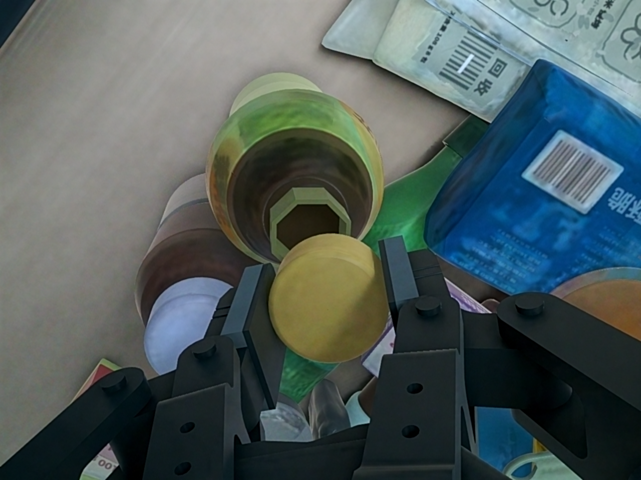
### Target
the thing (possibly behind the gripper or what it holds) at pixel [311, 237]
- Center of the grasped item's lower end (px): (332, 286)
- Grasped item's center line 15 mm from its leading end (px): (328, 306)
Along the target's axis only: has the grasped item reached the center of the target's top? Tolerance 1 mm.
No
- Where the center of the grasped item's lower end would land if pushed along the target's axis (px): (323, 258)
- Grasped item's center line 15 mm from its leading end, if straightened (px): (340, 312)
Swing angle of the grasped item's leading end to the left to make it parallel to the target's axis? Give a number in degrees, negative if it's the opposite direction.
+9
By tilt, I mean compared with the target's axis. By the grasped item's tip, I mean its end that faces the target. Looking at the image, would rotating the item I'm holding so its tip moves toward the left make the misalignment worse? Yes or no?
No
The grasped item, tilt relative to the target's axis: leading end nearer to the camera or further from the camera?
Further
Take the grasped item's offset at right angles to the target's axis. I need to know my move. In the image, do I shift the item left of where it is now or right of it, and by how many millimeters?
Left of it, 1.6 mm
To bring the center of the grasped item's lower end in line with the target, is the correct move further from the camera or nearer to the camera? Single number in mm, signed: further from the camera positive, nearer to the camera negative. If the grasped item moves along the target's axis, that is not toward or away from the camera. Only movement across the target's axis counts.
-7.7
